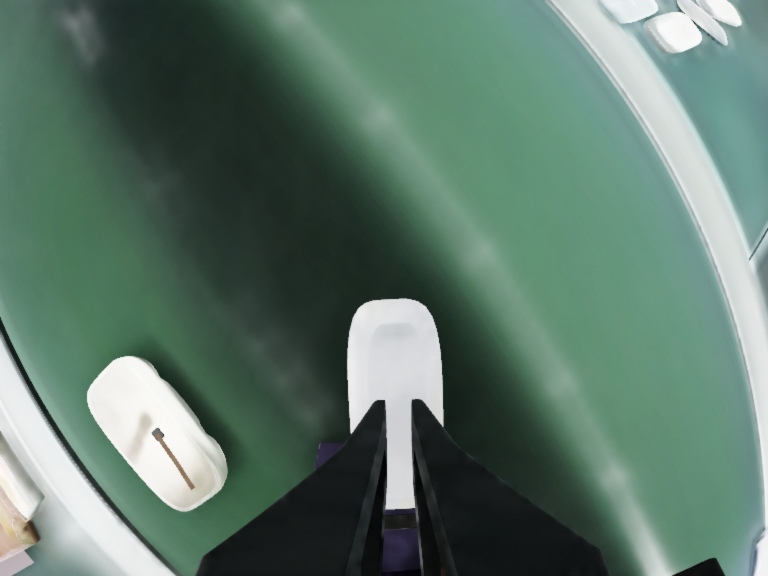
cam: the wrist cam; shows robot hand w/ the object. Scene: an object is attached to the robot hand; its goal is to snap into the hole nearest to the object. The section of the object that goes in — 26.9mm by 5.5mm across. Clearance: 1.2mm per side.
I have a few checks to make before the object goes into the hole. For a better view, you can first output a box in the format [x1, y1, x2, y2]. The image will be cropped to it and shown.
[200, 186, 590, 576]
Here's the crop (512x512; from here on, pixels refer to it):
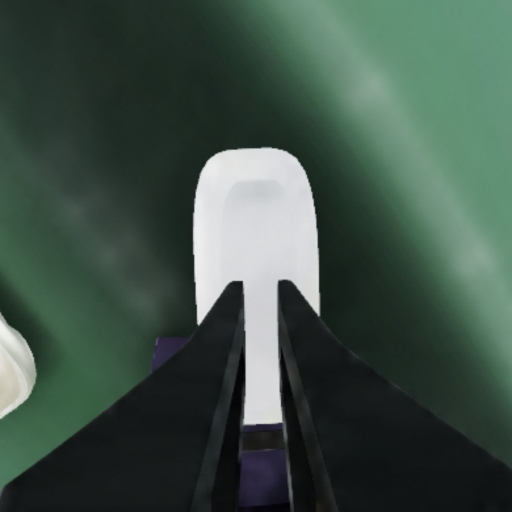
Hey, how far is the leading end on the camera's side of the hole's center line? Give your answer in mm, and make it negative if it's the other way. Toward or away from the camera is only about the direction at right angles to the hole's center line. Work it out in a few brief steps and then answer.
Leading end at [261, 422], hole at [263, 440]
Gap along the axis ≈ 3.9 mm
Pushed straight in, it lands at [261, 434]
Its miss has a component of 6.6 px farther from the camera
Scale that way ≈ 2.21 px/mm
Offset = 6.6 / 2.21 = 3.0 mm
Final answer: -3.0
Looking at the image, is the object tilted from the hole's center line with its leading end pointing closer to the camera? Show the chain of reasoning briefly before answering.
If it were straight, the object would be seen about 55° from end-on
It's seen about 60° from end-on
Its back end leans 60 - 55 = 5° farther from the camera, so its leading end points closer to the camera
Final answer: yes
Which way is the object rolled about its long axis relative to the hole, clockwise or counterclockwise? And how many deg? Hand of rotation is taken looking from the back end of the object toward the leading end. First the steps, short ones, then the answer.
Across its leading end, its midline runs from [226, 422] to [296, 420]
Matched to the hole, that would run from [226, 424] to [295, 419]
So it's rolled about 5° clockwise
Final answer: clockwise, 5°
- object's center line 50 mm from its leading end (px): [255, 232]
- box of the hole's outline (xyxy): [205, 428, 320, 451]
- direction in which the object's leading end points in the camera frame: [0.03, 1.00, -0.05]
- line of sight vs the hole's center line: 53°
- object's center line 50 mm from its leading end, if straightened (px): [258, 235]
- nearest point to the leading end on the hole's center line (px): [263, 428]
